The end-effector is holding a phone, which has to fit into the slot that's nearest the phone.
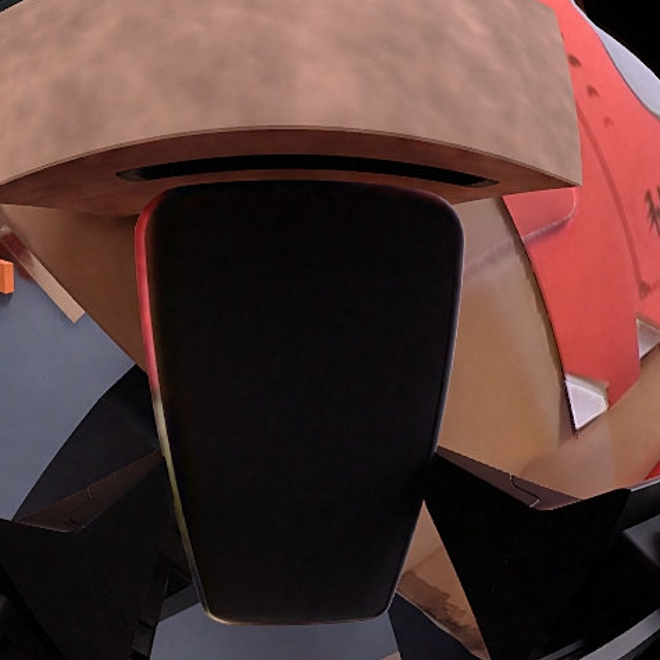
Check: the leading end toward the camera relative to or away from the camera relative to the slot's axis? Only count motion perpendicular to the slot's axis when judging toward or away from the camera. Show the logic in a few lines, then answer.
Leading end at (302, 181), slot at (314, 162)
Gap along the axis ≈ 3.9 mm
Pushed straight in, it lands at (302, 166)
Its miss has a component of 3.6 px away from the camera
Scale that way ≈ 1.02 px/mm
Offset = 3.6 / 1.02 = 3.5 mm
So: away
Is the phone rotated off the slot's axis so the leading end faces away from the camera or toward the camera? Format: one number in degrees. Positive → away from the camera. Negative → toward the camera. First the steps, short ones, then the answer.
Leading end at (302, 181)
50 mm back along its center line: (302, 380)
If it were straight, that would be at (303, 381)
The difference has a component of 0.6 px away from the camera
At about 1.34 px/mm, that's 0.6 / 1.34 = 0.4 mm
Its back end leans asin(0.4 / 50) = 0° that way
So: 0
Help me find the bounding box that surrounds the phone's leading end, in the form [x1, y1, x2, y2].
[154, 187, 445, 195]
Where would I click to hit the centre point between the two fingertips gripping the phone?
(294, 463)
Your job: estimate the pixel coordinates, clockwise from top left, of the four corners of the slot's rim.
(127, 170), (489, 179), (464, 186), (146, 180)
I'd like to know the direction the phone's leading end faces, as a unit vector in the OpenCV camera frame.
[-0.01, -0.91, -0.42]
